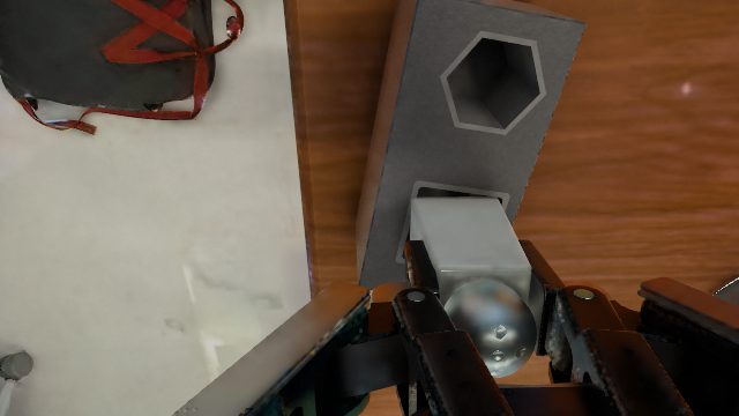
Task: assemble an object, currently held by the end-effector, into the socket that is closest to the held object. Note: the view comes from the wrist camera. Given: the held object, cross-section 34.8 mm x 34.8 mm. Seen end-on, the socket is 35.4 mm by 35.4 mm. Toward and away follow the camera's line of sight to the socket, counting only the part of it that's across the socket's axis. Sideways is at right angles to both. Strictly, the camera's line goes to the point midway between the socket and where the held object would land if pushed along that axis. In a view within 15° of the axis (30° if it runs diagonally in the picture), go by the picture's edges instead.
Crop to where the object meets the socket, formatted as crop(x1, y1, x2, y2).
crop(320, 76, 660, 416)
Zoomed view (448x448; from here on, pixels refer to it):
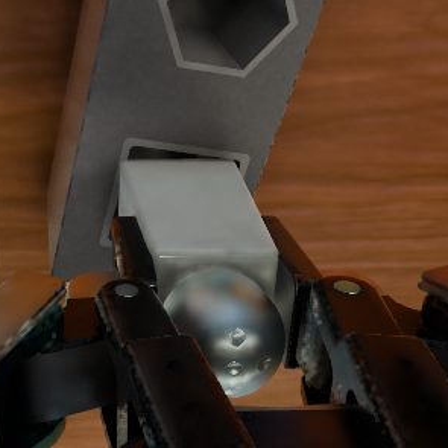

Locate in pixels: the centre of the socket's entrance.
[172, 201]

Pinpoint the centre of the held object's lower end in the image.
[174, 211]

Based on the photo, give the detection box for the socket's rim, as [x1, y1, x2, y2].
[107, 145, 242, 253]

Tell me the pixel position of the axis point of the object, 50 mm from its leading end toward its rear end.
[205, 293]

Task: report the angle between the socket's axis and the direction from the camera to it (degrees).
34 deg

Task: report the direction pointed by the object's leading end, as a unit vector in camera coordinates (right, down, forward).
[0.01, -0.33, 0.94]

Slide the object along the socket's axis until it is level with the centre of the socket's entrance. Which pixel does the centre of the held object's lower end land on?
[171, 202]

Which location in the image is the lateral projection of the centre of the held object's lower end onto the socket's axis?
[175, 210]

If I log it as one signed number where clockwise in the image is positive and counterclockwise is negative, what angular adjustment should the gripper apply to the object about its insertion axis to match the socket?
10°

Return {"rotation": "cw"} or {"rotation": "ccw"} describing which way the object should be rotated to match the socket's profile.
{"rotation": "cw"}

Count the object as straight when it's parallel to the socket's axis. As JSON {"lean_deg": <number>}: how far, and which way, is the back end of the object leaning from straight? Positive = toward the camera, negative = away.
{"lean_deg": 10}

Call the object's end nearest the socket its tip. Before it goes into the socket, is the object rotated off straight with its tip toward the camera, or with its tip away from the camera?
It's rotated with its tip away from the camera.

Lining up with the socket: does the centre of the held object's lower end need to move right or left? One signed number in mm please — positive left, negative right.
-0.5
